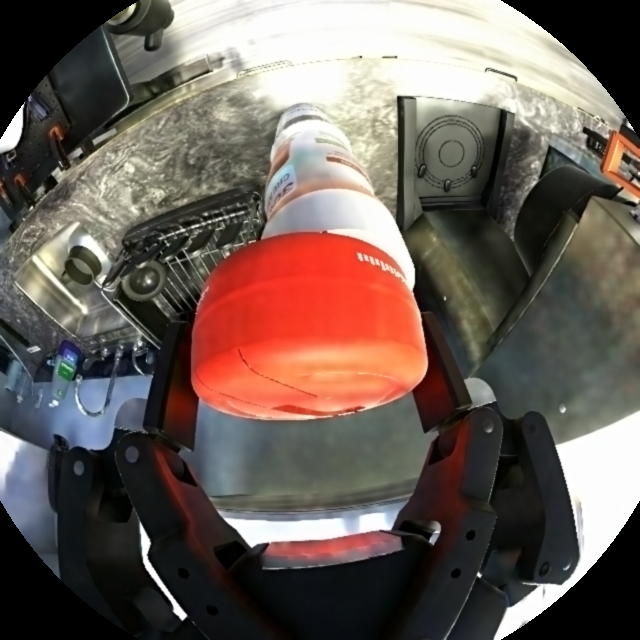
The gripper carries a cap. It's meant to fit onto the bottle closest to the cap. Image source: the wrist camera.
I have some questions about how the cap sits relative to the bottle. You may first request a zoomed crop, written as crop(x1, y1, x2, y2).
crop(70, 150, 450, 530)
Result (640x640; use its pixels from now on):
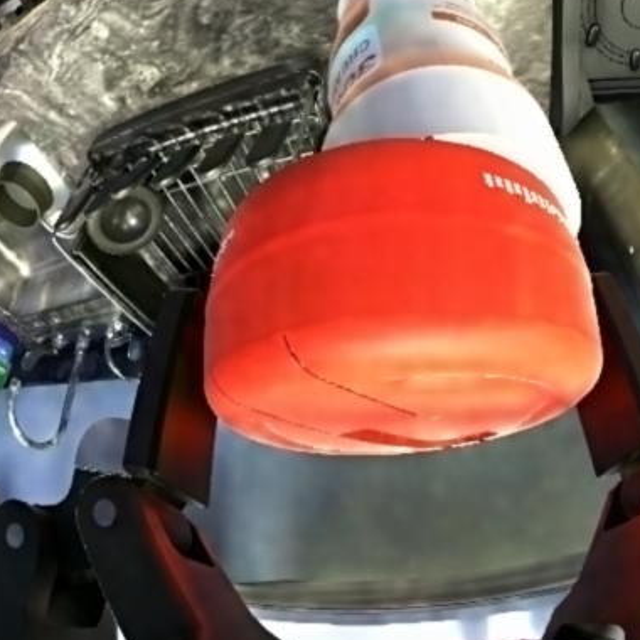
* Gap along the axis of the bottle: 11.8 mm
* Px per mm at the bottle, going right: 4.1
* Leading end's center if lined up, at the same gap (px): x=458, y=289
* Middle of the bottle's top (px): x=450, y=249
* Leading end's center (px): x=394, y=275
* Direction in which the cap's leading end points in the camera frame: [-0.10, -0.86, 0.50]
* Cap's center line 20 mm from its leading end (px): x=401, y=364

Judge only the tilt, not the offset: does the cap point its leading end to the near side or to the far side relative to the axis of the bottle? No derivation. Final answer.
Near side

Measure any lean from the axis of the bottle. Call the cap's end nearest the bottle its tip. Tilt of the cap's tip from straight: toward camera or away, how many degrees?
Toward, 5°

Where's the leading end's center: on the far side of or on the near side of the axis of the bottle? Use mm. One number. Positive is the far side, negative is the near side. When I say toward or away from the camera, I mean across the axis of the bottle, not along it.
-8.4

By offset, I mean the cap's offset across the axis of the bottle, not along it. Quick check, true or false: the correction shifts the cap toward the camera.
False

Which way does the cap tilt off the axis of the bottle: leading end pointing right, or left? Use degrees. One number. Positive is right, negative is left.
1
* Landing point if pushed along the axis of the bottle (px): x=391, y=234
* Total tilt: 5°
